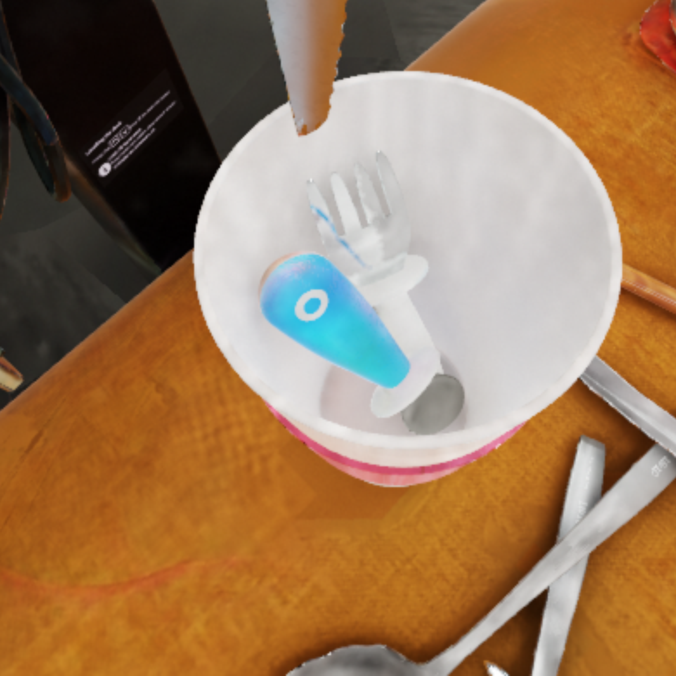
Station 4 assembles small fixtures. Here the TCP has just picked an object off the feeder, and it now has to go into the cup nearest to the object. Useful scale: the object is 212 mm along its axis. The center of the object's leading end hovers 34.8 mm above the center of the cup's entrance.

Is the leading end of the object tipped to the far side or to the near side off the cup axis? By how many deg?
near side, 23°
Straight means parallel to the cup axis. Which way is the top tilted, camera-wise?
Away from the camera.
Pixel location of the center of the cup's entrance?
[403, 231]
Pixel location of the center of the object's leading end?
[310, 134]
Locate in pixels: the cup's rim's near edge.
[425, 436]
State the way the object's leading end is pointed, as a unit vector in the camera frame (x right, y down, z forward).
[0.09, 0.76, 0.65]
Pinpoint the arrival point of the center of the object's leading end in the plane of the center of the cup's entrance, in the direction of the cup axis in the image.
[330, 236]
